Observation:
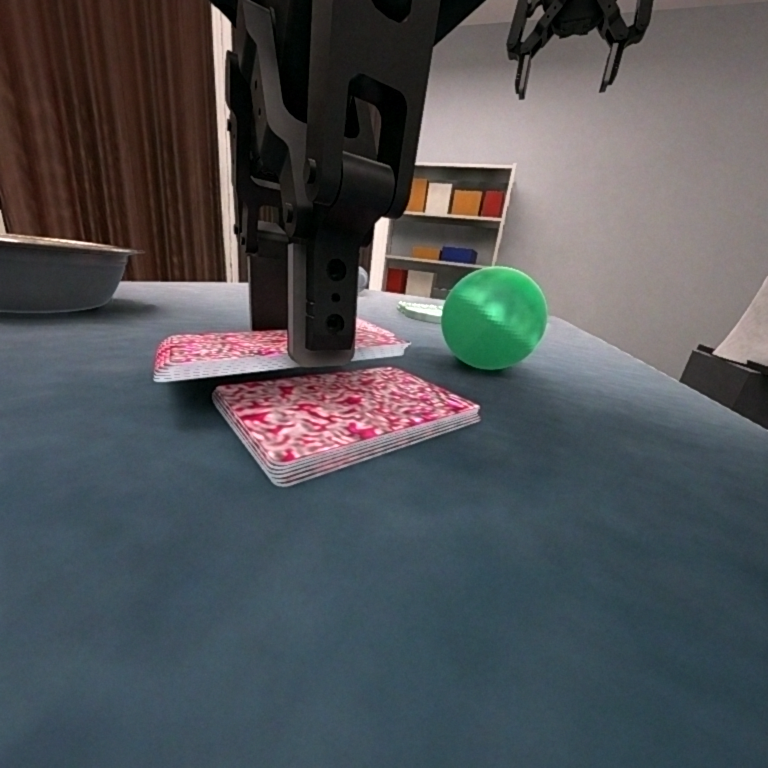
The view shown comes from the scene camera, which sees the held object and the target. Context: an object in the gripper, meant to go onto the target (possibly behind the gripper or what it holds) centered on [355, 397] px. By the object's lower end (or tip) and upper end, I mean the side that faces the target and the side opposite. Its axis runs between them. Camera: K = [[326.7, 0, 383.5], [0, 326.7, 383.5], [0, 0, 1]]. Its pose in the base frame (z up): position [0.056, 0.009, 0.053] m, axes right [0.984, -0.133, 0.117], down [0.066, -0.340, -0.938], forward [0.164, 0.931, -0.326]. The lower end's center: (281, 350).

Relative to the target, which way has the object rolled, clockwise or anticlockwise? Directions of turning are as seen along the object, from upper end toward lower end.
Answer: clockwise
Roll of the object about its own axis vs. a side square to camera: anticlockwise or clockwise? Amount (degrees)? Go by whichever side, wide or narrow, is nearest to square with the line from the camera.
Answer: 15° anticlockwise
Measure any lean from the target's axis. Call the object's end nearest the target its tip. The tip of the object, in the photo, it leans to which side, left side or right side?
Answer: right
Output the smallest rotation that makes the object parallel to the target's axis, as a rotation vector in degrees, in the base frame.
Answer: [3, 5, 0]
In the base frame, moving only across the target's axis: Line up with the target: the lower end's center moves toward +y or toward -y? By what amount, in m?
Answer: 0.0204 m -y
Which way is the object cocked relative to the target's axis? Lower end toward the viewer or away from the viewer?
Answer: toward
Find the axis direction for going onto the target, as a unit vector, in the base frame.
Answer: [0.00, 0.00, -1.00]
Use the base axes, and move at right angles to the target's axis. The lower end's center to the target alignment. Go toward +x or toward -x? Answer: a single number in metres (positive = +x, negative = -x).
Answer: +0.0311
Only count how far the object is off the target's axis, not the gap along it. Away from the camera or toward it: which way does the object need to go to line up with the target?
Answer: toward
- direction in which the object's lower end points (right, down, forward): [-0.02, 0.96, 0.29]
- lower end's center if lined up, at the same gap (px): (358, 370)
